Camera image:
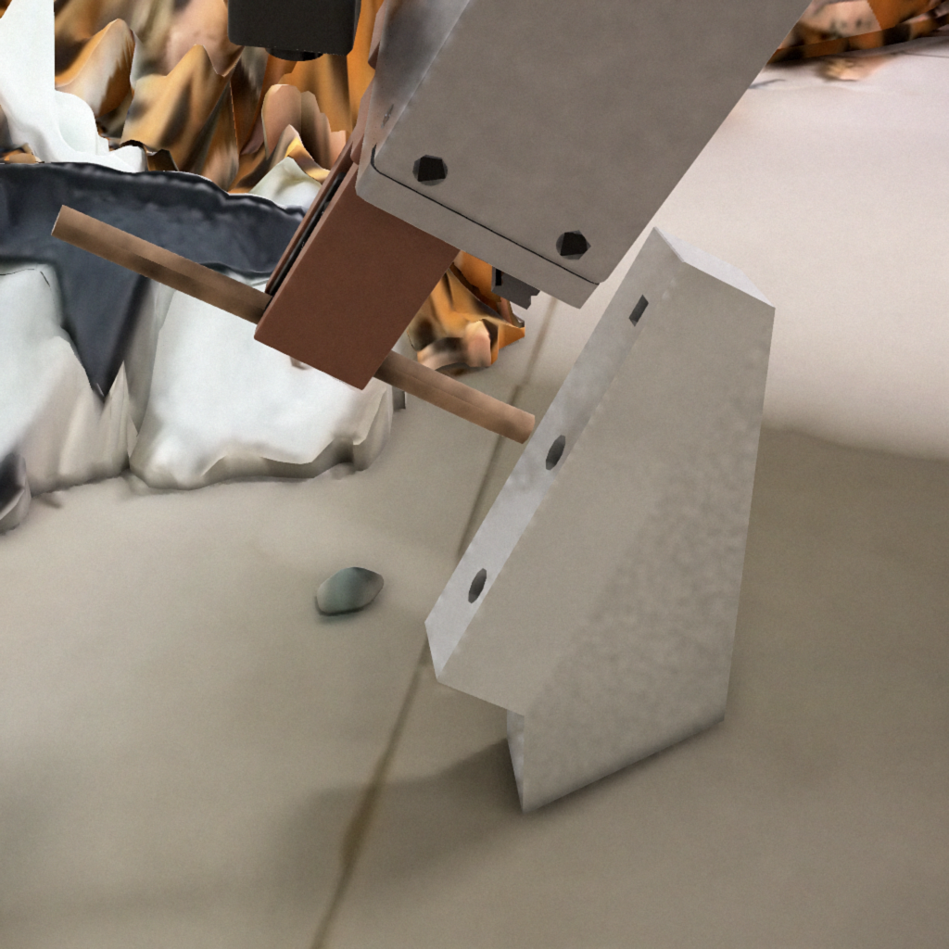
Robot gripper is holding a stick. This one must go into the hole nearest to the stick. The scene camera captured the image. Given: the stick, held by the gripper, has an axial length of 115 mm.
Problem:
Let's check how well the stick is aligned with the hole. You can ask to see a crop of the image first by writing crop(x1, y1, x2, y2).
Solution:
crop(370, 340, 610, 580)
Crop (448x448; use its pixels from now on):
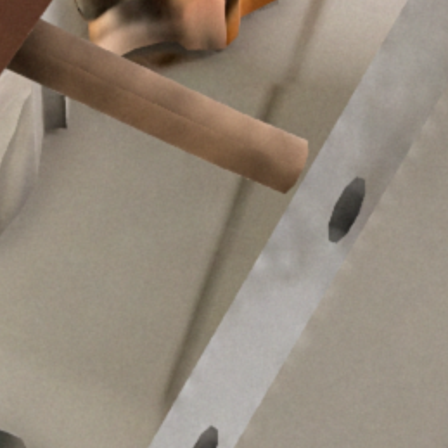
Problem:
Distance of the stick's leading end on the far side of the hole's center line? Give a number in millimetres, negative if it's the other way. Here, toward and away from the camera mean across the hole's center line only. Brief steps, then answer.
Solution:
Leading end at (294, 167), hole at (346, 209)
Gap along the axis ≈ 9.1 mm
Pushed straight in, it lands at (357, 195)
Its miss has a component of 3.9 px toward the camera
Scale that way ≈ 2.71 px/mm
Offset = 3.9 / 2.71 = 1.4 mm
=> -1.4
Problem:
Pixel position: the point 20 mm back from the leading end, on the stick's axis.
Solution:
(152, 104)
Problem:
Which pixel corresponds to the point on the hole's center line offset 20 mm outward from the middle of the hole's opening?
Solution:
(208, 146)
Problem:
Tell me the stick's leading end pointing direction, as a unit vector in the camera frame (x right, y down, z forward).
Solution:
[0.88, 0.38, 0.28]
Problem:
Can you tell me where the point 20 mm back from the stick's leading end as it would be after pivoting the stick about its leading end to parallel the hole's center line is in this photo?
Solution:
(153, 103)
